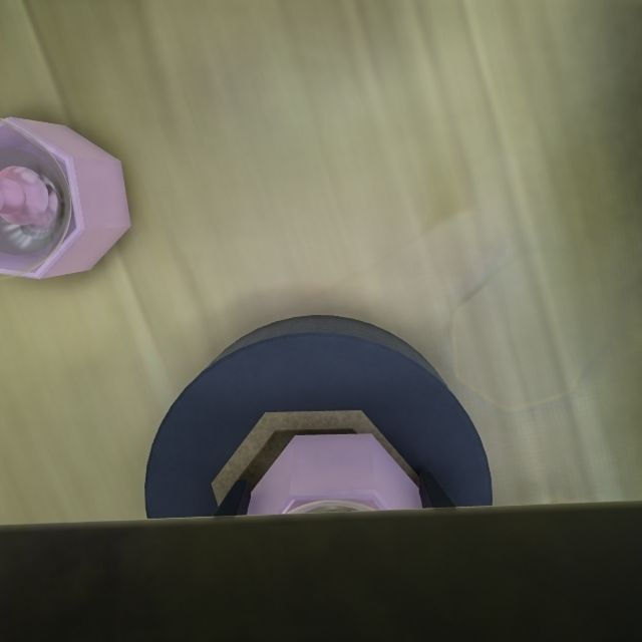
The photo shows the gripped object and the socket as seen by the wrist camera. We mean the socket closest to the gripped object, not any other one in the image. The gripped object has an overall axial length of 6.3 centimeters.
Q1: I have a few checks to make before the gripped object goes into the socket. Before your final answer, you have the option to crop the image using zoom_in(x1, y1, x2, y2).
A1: zoom_in(120, 282, 480, 642)
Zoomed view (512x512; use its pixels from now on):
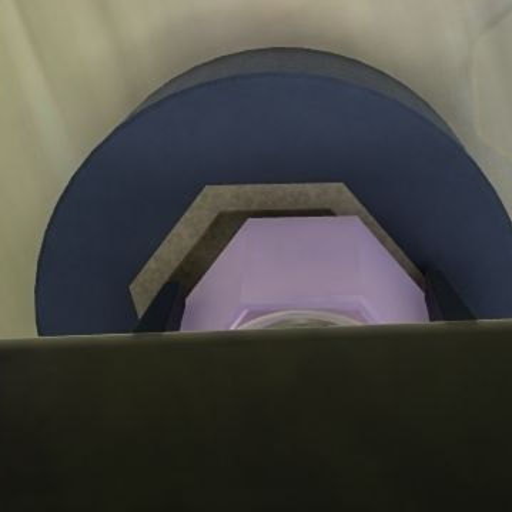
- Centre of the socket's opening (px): [278, 316]
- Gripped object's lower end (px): [305, 320]
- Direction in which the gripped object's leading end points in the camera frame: [0.02, -0.14, 0.99]
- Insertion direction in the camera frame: [0.03, -0.16, 0.99]
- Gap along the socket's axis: 0.10 cm
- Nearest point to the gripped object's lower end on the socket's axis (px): [278, 318]
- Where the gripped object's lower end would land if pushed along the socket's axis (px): [305, 318]
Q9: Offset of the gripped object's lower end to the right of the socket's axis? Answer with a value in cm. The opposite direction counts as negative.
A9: 0.56
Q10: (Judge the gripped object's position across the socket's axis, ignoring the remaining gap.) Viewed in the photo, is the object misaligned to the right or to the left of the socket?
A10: Right
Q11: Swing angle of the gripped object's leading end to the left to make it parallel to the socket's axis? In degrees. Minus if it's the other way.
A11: -1
